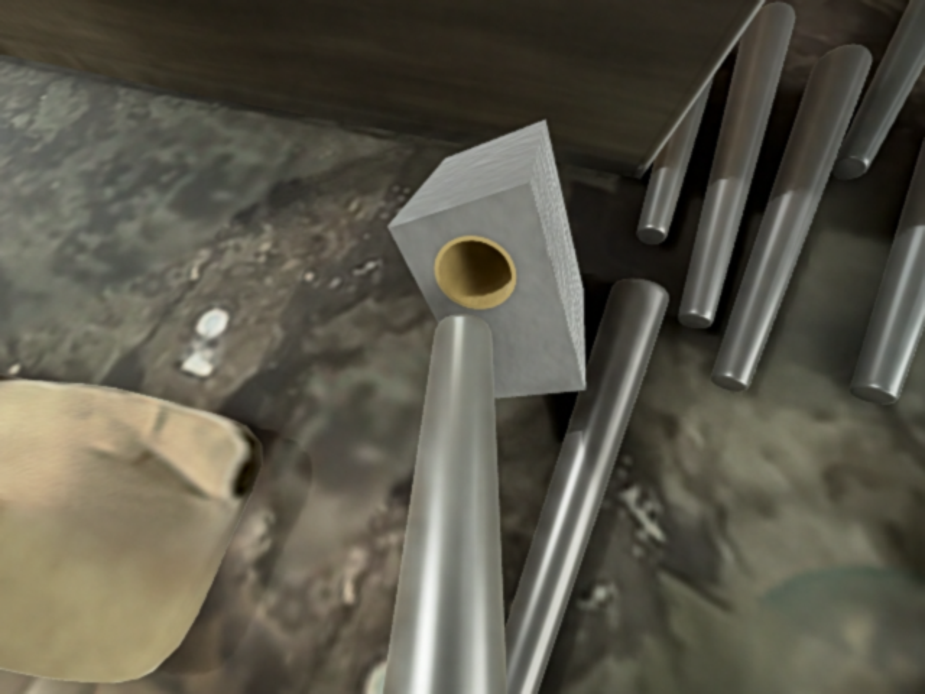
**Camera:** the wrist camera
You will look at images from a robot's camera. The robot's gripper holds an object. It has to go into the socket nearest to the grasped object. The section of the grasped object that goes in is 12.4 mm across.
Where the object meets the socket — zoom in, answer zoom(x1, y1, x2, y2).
zoom(210, 190, 600, 580)
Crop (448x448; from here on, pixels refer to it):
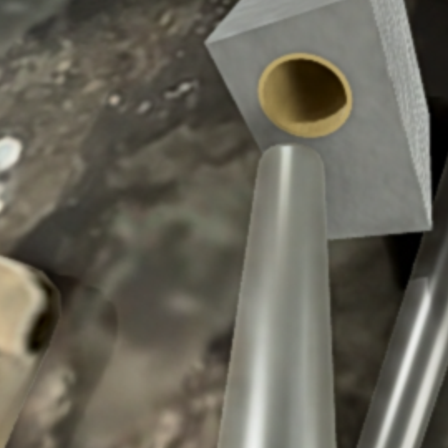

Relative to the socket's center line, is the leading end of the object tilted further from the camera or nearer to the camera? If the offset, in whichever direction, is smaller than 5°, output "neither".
nearer

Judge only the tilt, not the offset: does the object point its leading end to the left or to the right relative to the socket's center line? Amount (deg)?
left, 13°

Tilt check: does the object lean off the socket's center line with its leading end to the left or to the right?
left

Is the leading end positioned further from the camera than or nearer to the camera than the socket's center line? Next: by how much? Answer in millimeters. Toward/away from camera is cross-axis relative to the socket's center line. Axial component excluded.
further, 6.2 mm

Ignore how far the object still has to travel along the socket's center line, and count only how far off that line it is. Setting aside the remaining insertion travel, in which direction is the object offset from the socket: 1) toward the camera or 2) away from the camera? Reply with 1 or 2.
2

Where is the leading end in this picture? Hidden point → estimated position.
[291, 162]

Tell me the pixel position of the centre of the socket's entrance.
[304, 98]

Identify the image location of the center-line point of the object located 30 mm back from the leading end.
[281, 356]

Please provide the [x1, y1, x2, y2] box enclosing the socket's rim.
[263, 58, 346, 133]

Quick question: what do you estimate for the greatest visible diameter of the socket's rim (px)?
86 px

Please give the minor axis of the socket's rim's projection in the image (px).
73 px

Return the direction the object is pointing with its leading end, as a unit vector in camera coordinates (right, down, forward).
[0.04, -0.80, 0.60]

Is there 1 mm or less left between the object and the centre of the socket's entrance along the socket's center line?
no

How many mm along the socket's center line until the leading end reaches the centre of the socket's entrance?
9.1 mm

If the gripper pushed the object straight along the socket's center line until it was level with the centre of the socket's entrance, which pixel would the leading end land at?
[302, 129]

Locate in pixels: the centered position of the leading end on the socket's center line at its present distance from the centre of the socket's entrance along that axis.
[292, 129]
